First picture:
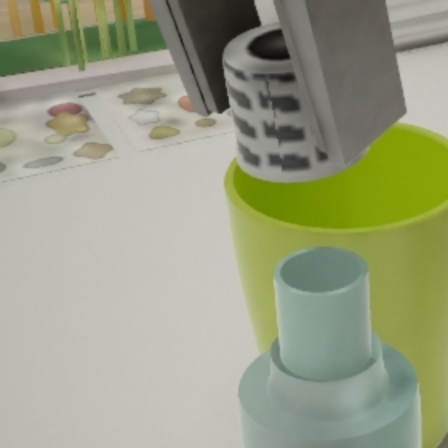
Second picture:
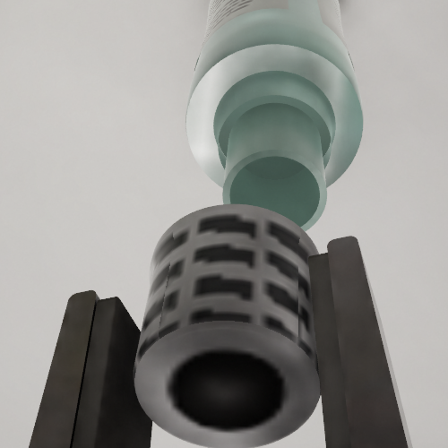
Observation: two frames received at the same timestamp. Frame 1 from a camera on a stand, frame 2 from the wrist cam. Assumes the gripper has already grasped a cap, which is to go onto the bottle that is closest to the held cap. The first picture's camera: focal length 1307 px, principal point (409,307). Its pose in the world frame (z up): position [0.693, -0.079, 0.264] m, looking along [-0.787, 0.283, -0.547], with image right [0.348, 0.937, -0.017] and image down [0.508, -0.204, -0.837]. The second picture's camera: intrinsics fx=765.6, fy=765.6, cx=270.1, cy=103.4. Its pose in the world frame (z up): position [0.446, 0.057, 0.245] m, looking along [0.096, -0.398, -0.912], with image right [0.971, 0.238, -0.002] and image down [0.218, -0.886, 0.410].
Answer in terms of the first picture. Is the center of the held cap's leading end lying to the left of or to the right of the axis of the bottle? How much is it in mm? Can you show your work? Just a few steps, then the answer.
Leading end at (303,148), bottle at (320,270)
Gap along the axis ≈ 25.7 mm
Pushed straight on, it lands at (310,256)
Its miss has a component of 9.2 px to the left
Scale that way ≈ 4.7 px/mm
Offset = 9.2 / 4.7 = 2.0 mm
=> Left, 2.0 mm
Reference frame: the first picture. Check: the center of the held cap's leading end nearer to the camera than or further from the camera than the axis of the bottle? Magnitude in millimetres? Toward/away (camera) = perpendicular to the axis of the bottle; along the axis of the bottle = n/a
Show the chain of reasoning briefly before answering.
The first picture: leading end at (303,148), bottle at (320,270)
The second picture: leading end at (236,273), bottle at (274,196)
Let g be the gap along the axis, d the offset away from the first picture's camera, and s the offset to the right in the first picture
s ≈ -1.9 mm
In the first picture it looks 25.0 mm out along the axis: 0.85 g + 0.52 d = 25.0
In the second picture it looks -6.2 mm across the axis (right is positive): -0.87 d + 0.49 s = -6.2
Solving: g = 25.7 mm, d = 6.1 mm
=> Further, 6.1 mm
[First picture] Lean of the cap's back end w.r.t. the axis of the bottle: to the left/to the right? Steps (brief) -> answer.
Leading end at (303,148)
20 mm back along its center line: (288,58)
If it were straight, that would be at (297,56)
The difference has a component of 8.5 px to the left
At about 5.12 px/mm, that's 8.5 / 5.12 = 1.7 mm
Its back end leans asin(1.7 / 20) = 5° that way, so its leading end points to the right
=> Left
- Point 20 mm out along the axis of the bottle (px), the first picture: (315,186)
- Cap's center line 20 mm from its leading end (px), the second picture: (228,372)
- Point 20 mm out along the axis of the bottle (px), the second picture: (275,258)
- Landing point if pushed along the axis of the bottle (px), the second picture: (242,190)
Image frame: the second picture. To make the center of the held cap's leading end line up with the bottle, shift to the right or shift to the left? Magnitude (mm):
Right, 6.2 mm
